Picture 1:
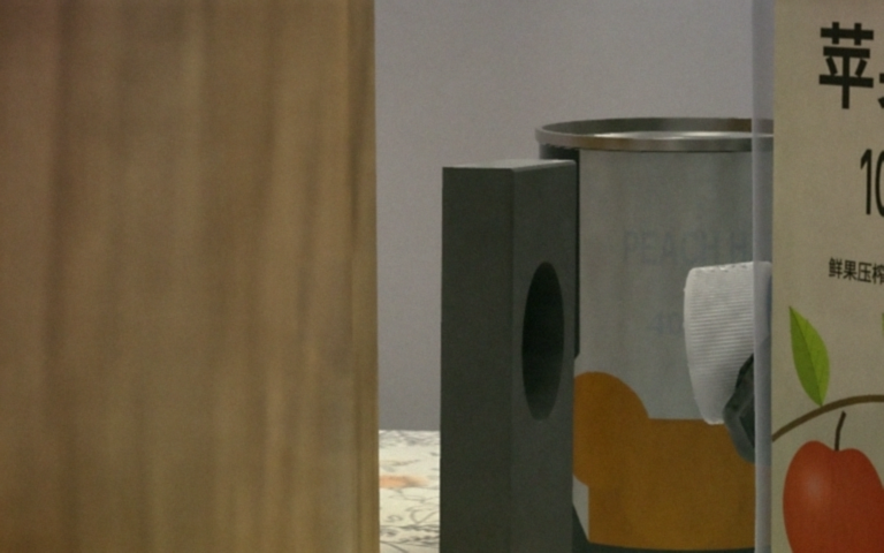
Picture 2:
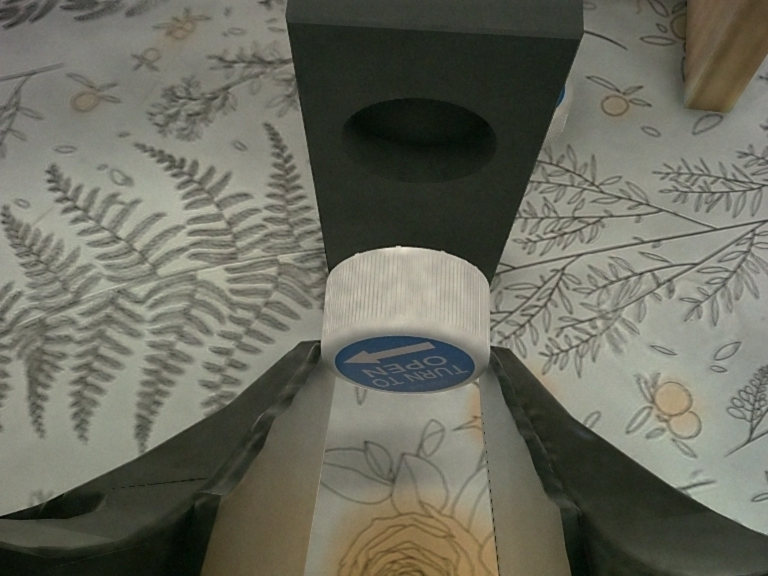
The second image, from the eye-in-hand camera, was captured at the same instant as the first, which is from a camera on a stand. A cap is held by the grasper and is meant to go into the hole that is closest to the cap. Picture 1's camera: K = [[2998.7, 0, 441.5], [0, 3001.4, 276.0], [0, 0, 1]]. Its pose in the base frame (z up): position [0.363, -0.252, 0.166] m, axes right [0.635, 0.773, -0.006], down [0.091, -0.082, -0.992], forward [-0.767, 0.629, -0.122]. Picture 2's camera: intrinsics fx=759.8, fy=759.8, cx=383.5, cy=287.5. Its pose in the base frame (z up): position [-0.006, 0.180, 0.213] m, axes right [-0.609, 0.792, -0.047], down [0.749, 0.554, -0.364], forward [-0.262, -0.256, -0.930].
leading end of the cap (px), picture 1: [700, 346]
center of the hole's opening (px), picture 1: [543, 342]
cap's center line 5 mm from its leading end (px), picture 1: [726, 343]
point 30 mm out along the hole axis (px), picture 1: [694, 347]
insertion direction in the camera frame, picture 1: [-0.96, -0.03, 0.29]
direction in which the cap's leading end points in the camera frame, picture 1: [-0.95, 0.11, 0.28]
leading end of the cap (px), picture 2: [407, 289]
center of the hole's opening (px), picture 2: [418, 144]
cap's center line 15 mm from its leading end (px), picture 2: [404, 363]
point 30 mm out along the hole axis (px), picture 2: [409, 283]
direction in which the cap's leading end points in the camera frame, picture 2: [0.05, -0.87, 0.49]
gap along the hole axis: 31.3 mm
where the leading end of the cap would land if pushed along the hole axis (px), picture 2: [416, 143]
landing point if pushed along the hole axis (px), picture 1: [543, 340]
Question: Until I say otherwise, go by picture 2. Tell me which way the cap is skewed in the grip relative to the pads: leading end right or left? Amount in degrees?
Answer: 0 degrees
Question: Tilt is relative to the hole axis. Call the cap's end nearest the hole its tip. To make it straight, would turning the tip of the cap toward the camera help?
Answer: Yes
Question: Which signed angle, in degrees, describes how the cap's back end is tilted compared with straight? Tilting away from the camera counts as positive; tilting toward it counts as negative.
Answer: -8°
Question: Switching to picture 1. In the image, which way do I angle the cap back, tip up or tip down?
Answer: Tip up
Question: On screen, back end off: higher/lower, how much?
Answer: Higher, 8°
